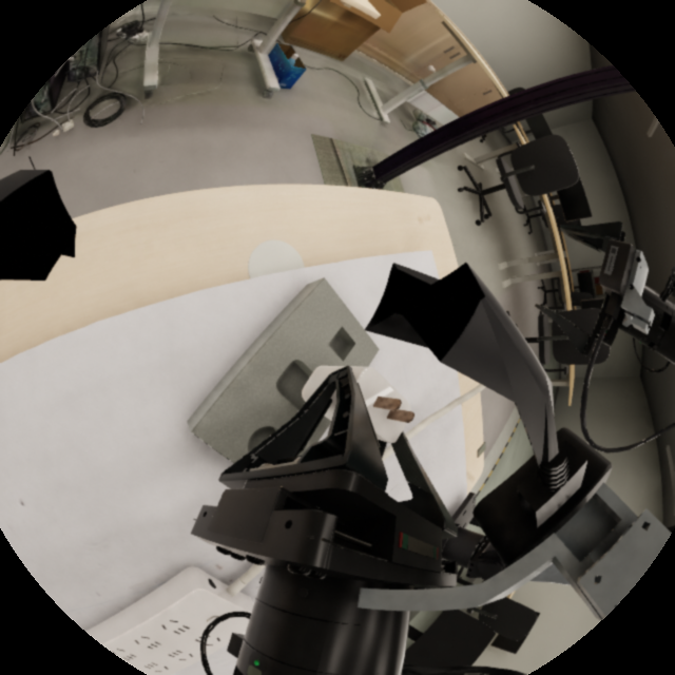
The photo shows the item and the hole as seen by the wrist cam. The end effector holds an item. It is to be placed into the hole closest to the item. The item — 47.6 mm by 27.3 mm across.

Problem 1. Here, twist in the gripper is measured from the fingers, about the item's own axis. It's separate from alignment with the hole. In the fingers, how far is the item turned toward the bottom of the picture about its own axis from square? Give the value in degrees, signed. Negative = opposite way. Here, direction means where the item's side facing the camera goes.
+5
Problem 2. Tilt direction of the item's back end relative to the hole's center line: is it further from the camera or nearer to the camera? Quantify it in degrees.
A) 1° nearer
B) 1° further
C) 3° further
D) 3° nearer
D
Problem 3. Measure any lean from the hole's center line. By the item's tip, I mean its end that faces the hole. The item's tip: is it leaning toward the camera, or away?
away
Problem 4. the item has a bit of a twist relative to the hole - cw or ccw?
ccw
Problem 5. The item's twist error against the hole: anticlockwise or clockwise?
The twist error is anticlockwise.
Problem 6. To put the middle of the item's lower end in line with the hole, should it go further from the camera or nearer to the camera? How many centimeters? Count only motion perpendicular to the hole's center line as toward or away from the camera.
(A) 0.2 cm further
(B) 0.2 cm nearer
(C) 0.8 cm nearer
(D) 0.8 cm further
C
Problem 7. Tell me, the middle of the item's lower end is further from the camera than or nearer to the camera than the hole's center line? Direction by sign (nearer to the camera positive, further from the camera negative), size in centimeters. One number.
-0.8
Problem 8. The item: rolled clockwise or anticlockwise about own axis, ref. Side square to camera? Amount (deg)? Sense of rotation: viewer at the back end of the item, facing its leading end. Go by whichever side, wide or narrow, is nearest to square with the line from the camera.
23° clockwise
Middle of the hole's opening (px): (307, 392)
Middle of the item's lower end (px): (331, 398)
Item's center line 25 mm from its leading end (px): (355, 402)
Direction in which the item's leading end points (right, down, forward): [-0.57, 0.07, 0.81]
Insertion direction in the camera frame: [-0.60, 0.04, 0.80]
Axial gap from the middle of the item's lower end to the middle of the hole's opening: 2.0 cm
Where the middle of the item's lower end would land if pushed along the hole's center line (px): (315, 394)
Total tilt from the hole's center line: 3°
